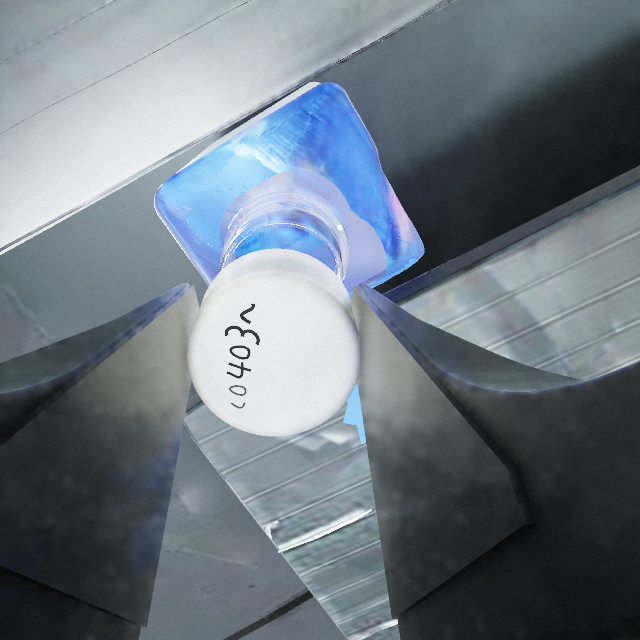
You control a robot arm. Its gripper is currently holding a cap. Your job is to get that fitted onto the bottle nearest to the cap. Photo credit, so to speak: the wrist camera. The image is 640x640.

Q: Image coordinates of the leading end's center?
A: (277, 324)
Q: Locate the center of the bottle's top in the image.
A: (280, 281)
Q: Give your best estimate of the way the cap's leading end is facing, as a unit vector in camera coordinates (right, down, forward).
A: [-0.05, -0.30, 0.95]
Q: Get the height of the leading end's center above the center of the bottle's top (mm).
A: 6
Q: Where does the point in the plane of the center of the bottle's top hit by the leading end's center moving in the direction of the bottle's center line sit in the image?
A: (278, 315)
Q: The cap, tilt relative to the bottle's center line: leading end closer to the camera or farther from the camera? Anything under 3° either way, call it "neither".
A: Farther
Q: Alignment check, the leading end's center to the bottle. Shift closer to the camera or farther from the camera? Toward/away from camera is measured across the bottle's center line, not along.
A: Closer
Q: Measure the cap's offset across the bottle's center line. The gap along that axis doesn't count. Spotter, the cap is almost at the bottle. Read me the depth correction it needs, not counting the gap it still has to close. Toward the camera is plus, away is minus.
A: +10 mm
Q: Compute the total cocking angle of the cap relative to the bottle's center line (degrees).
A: 7
